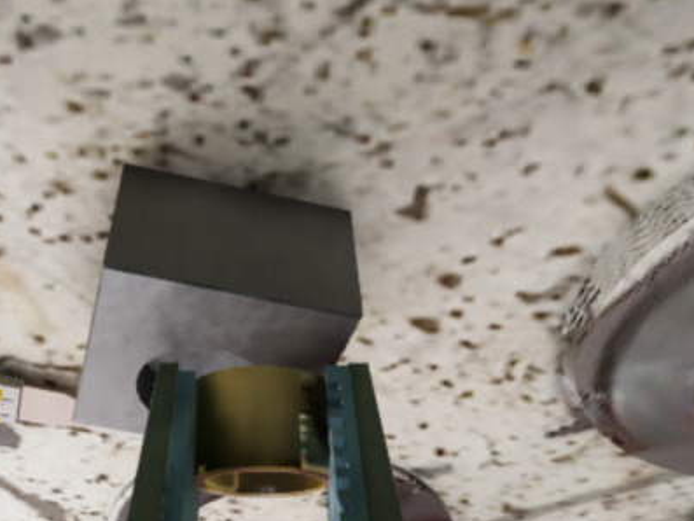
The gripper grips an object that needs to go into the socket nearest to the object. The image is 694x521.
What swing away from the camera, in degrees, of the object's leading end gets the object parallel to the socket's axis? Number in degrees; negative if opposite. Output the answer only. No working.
20
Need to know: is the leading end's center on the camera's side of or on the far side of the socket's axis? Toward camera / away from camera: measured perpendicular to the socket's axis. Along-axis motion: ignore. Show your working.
Leading end at (262, 389), socket at (202, 390)
Gap along the axis ≈ 9.4 mm
Pushed straight in, it lands at (262, 350)
Its miss has a component of 43.2 px towards the camera
Scale that way ≈ 3.19 px/mm
Offset = 43.2 / 3.19 = 13.5 mm
=> Camera's side
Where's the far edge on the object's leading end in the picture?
(258, 409)
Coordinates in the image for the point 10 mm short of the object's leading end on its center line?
(263, 442)
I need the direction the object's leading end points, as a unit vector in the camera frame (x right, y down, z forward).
[0.03, -0.88, 0.47]
